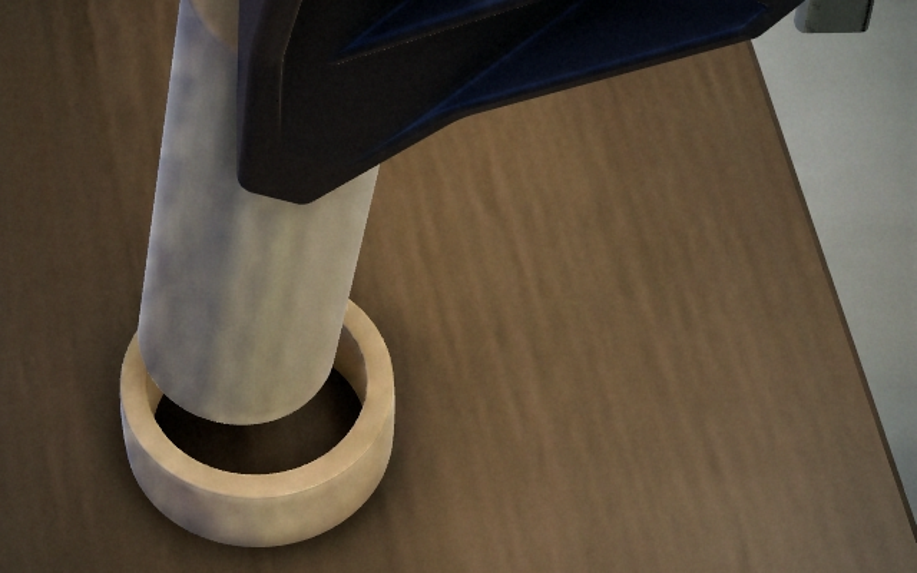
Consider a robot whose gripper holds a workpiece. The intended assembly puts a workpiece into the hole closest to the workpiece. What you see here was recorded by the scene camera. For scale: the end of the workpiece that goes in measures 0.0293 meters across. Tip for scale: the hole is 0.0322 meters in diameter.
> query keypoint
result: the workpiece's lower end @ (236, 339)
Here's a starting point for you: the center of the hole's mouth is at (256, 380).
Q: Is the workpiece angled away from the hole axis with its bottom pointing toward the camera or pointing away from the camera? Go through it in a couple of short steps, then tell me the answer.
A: If it were straight, the workpiece would be seen about 34° from end-on
It's seen about 31° from end-on
Its upper end leans 34 - 31 = 3° toward the camera, so its bottom points away from the camera
So: away
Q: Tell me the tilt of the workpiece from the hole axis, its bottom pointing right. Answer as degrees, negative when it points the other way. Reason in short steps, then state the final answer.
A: Bottom at (236, 339)
30 mm back along its center line: (257, 231)
If it were straight, that would be at (229, 219)
The difference has a component of 27.2 px right
At about 7.17 px/mm, that's 27.2 / 7.17 = 3.8 mm
Its upper end leans asin(3.8 / 30) = 7° that way, so its bottom points left
So: -7
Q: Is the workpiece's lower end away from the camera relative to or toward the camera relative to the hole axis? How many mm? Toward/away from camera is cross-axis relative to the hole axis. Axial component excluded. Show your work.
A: Bottom at (236, 339), hole at (256, 380)
Gap along the axis ≈ 5.2 mm
Pushed straight in, it lands at (238, 359)
Its miss has a component of 21.4 px away from the camera
Scale that way ≈ 5.6 px/mm
Offset = 21.4 / 5.6 = 3.8 mm
So: 3.8 mm away
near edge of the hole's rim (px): (262, 474)
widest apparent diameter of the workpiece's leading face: 199 px
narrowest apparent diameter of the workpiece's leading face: 169 px
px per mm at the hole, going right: 6.8
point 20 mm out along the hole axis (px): (252, 302)
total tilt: 8°
